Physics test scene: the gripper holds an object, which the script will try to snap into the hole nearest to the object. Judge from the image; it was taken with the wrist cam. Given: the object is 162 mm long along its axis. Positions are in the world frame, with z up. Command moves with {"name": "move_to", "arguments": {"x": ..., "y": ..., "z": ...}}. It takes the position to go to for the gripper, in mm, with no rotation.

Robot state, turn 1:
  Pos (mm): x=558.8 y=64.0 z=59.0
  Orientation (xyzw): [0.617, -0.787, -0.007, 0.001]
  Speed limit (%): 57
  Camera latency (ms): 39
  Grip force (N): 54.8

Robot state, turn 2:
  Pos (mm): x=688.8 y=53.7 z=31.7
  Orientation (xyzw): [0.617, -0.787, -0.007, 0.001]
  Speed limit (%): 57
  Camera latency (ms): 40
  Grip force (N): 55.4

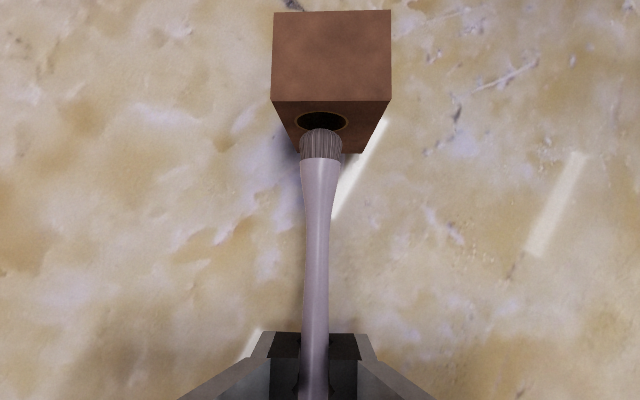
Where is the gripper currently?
x=688.8 y=53.7 z=31.7
